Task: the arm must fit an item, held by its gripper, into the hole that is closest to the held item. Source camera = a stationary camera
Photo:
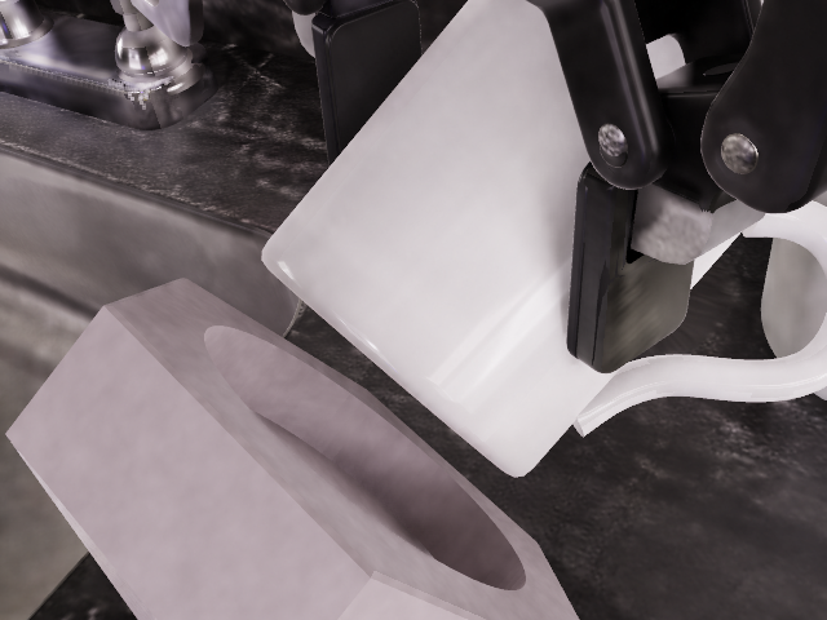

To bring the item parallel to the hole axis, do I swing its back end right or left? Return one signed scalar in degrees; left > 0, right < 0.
+2
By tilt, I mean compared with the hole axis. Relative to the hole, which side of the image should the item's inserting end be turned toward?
Right
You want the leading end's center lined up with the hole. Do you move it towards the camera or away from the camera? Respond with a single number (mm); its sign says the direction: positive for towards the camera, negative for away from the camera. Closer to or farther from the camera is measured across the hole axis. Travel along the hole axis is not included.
+17.1
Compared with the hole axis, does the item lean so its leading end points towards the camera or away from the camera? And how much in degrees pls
towards, 6 deg
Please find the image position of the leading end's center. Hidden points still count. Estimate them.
x=386, y=369
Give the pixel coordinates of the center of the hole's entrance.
x=368, y=448
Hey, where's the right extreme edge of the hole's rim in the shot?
x=525, y=573
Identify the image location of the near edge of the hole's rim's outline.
x=340, y=493
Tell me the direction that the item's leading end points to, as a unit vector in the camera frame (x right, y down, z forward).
[-0.65, 0.76, -0.06]
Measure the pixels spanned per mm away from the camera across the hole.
1.2
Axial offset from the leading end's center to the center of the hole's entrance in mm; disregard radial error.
10.7 mm
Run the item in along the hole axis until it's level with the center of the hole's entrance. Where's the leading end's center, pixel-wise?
x=352, y=412
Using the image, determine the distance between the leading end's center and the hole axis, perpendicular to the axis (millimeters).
18.3 mm
